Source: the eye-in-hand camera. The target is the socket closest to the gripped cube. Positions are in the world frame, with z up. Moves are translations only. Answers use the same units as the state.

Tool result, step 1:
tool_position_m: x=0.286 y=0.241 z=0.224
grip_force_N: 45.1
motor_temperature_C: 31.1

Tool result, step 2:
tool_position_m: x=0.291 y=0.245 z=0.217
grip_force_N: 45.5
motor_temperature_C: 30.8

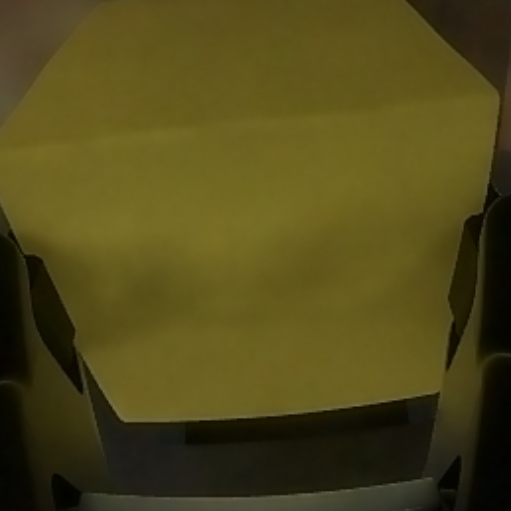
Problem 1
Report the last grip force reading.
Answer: 45.5 N
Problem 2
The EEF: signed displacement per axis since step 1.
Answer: x=0.005 y=0.004 z=-0.007
